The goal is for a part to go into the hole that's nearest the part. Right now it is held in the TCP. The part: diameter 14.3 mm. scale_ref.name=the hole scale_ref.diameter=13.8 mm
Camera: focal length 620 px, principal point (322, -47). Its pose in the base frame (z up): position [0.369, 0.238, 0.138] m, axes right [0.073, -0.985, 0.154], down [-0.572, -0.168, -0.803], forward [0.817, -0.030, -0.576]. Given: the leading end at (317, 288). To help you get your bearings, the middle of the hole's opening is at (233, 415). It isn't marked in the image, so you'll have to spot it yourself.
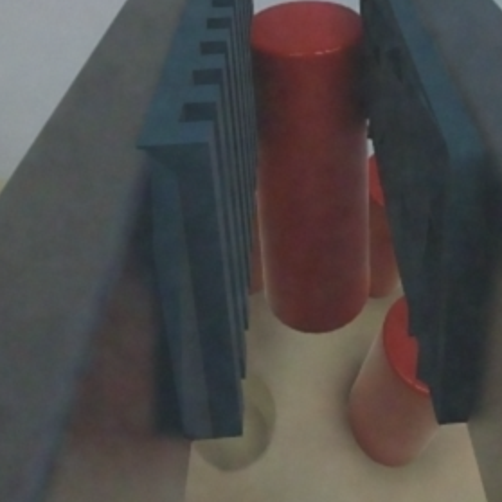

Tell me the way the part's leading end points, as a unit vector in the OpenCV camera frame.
[0.03, 0.94, 0.33]
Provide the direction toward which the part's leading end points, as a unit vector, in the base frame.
[-0.26, -0.20, -0.94]
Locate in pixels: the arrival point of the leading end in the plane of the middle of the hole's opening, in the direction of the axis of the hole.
(285, 392)
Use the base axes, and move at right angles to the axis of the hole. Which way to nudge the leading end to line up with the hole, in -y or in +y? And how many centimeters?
0.81 cm +y
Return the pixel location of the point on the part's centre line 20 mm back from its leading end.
(311, 168)
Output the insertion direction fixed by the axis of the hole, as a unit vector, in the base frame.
[0.00, 0.00, -1.00]
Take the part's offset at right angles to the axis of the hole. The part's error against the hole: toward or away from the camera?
Away
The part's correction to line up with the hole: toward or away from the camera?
Toward
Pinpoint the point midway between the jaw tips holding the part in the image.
(303, 19)
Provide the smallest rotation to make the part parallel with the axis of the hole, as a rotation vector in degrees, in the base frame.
[12, -15, 0]
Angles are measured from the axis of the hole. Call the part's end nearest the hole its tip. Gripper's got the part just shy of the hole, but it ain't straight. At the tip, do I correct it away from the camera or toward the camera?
Away
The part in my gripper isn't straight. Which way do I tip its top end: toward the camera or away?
Toward the camera.
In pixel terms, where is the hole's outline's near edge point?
(219, 467)
